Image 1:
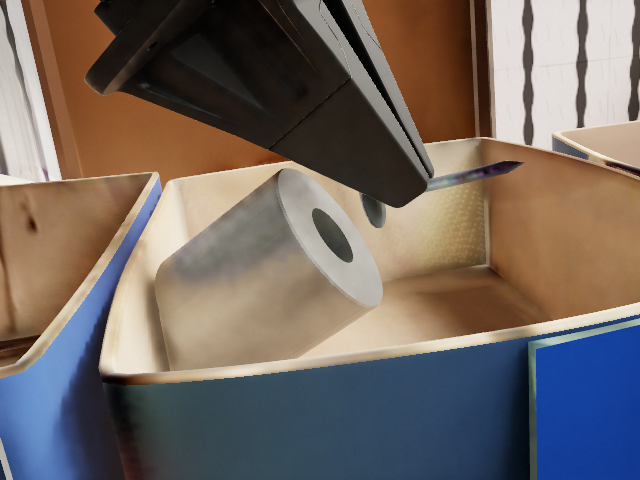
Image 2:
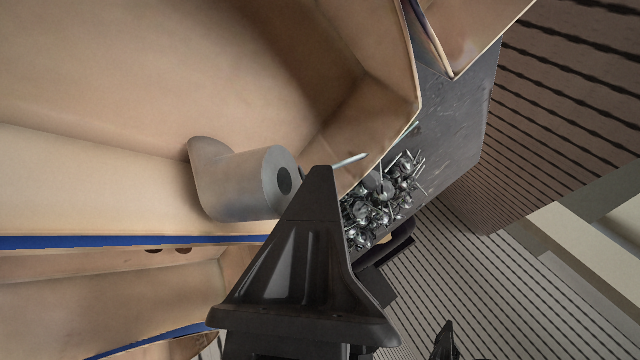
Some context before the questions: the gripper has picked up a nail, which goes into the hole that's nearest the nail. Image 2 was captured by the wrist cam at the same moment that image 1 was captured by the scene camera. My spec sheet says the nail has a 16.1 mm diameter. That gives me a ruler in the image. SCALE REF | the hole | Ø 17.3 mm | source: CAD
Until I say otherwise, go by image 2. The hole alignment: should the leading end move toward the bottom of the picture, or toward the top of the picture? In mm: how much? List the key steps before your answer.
Leading end at [301, 179], hole at [284, 181]
Gap along the axis ≈ 12.5 mm
Pushed straight in, it lands at [281, 181]
Its miss has a component of 0.5 px toward the bottom of the picture
Scale that way ≈ 1.71 px/mm
Offset = 0.5 / 1.71 = 0.3 mm
=> 0.3 mm up

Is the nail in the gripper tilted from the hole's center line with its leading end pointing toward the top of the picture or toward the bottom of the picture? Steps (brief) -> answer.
Leading end at [301, 179]
30 mm back along its center line: [352, 159]
If it were straight, that would be at [354, 171]
The difference has a component of 12.2 px toward the top of the picture
At about 1.89 px/mm, that's 12.2 / 1.89 = 6.5 mm
Its rear end leans asin(6.5 / 30) = 13° that way, so its leading end points toward the bottom of the picture
=> down

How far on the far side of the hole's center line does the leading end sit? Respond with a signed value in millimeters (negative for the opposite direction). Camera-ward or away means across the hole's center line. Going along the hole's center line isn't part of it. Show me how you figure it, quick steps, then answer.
Image 2: leading end at [301, 179], hole at [284, 181]
Image 1: leading end at [367, 199], hole at [332, 235]
Let g be the gap along the axis, d the offset away from image 2's camera, and s the offset downward in image 2
s ≈ 0.3 mm
In image 2 it looks 9.2 mm out along the axis: 0.87 g + 0.49 d = 9.2
In image 1 it looks 12.8 mm out along the axis: 0.95 g - 0.26 d - 0.19 s = 12.8
Solving: g = 12.6 mm, d = -3.5 mm
=> -3.5

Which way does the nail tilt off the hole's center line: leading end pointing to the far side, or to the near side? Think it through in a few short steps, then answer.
If it were straight, the nail would be seen about 65° from end-on
It's seen about 83° from end-on
Its rear end leans 83 - 65 = 18° to the far side, so its leading end points to the near side
=> near side
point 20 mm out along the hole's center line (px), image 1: [393, 191]
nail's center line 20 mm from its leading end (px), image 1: [441, 181]
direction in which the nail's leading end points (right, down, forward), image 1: [-0.88, 0.20, 0.42]
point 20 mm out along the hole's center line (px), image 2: [316, 176]
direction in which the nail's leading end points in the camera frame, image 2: [-0.93, 0.35, 0.04]
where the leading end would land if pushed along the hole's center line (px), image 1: [330, 226]

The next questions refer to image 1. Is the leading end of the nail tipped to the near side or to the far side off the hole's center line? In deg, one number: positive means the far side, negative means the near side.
7

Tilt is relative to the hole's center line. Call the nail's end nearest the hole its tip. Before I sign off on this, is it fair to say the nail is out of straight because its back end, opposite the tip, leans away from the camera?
No
